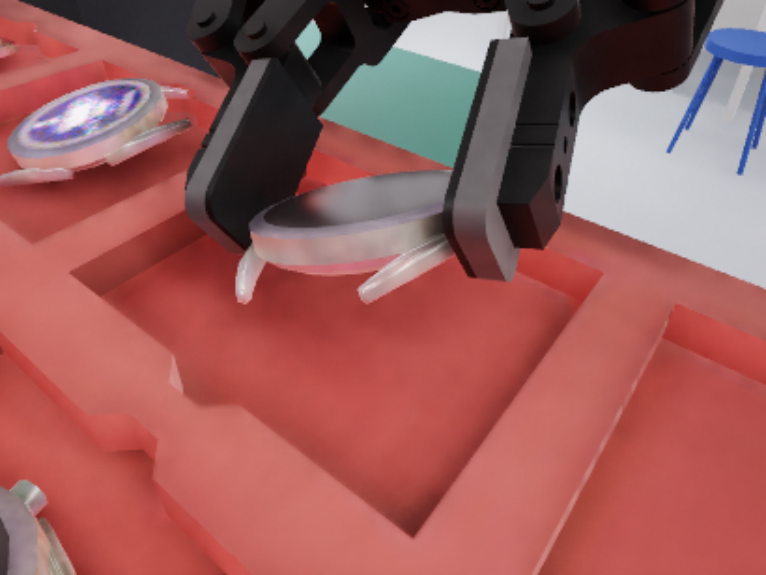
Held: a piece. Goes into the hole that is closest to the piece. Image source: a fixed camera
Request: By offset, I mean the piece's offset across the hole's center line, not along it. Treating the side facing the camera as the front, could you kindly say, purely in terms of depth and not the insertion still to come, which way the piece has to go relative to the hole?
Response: Toward the back
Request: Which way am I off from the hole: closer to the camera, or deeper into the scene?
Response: Closer to the camera.
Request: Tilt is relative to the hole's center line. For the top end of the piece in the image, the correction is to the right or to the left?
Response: right
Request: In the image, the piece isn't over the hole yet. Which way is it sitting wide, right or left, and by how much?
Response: Right, 8 mm
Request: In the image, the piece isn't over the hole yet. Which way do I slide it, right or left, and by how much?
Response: Left, 8 mm
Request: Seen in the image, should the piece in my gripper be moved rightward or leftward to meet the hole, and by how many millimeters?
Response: Leftward, 8 mm
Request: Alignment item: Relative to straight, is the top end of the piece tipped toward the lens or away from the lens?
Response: The top end is tipped 22° away from the lens.
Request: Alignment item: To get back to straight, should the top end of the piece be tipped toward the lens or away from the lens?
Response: The top end should be tipped 22° toward the lens.
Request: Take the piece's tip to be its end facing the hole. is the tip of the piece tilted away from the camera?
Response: no
